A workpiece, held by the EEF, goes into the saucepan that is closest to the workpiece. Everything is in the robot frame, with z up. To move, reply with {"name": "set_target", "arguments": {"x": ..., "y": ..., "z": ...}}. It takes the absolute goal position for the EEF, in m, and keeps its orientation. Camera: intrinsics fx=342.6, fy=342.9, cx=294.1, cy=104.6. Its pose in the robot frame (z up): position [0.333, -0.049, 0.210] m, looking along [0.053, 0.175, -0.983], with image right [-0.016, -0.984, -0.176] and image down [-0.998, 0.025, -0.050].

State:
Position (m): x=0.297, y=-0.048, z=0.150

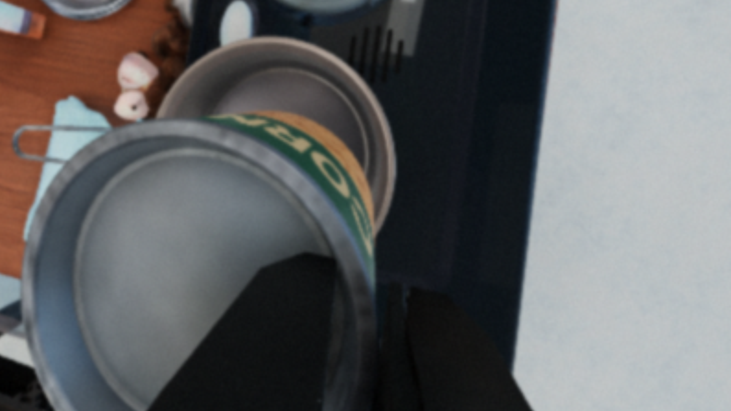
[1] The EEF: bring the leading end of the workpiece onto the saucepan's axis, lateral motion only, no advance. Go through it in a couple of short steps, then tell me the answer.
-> Now at x=0.297, y=-0.048, z=0.150
Move by x=0.013, y=0.007, z=0.000
x: 0.297 + 0.013 = 0.310
y: -0.048 + 0.007 = -0.041
z: 0.150 + 0.000 = 0.150
=> {"name": "set_target", "arguments": {"x": 0.310, "y": -0.041, "z": 0.150}}
